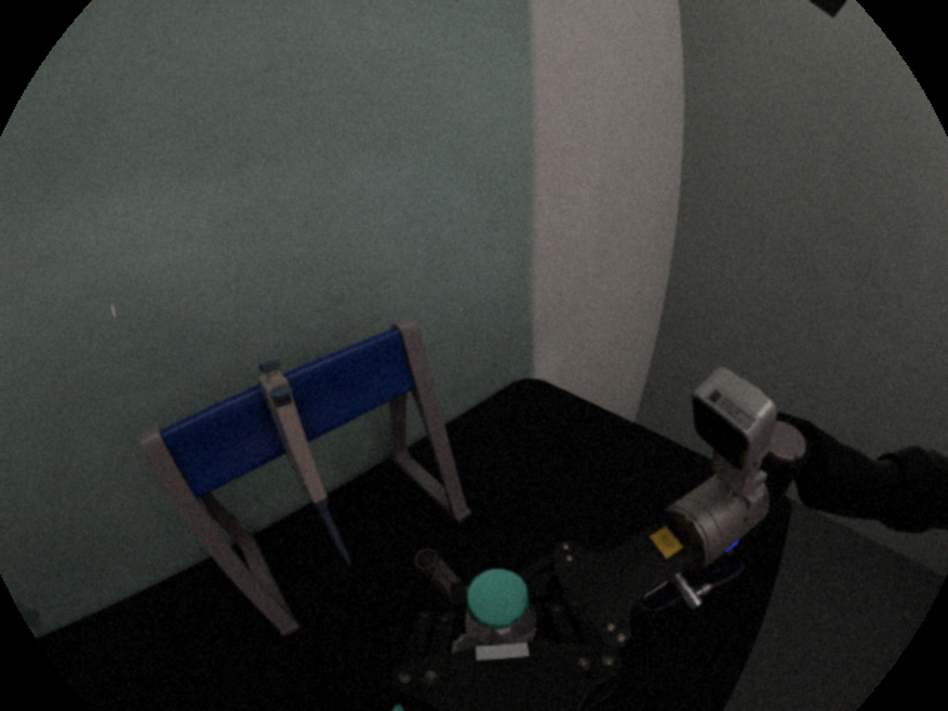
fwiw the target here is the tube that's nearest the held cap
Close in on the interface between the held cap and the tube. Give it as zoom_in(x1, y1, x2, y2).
zoom_in(390, 520, 550, 680)
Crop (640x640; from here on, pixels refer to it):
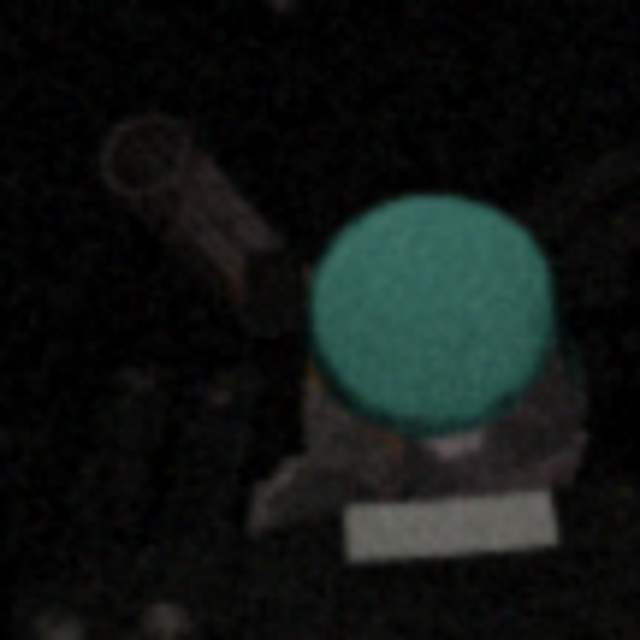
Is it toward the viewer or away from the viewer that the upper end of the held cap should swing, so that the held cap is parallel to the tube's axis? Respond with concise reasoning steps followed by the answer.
Lower end at (430, 324)
10 mm back along its center line: (431, 311)
If it were straight, that would be at (432, 299)
The difference has a component of 11.8 px toward the viewer
At about 6.59 px/mm, that's 11.8 / 6.59 = 1.8 mm
Its upper end leans asin(1.8 / 10) = 10° that way, so its lower end points away from the viewer
=> away
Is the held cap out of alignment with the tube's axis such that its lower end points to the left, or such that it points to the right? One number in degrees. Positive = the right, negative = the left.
-1
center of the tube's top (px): (499, 394)
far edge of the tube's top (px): (510, 313)
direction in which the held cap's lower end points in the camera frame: [0.03, 0.76, 0.65]
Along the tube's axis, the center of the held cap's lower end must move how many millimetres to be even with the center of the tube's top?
Hard to tell at this size: roughly 8 to 32 mm. A closer look would help.
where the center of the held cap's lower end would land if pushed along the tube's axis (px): (426, 370)
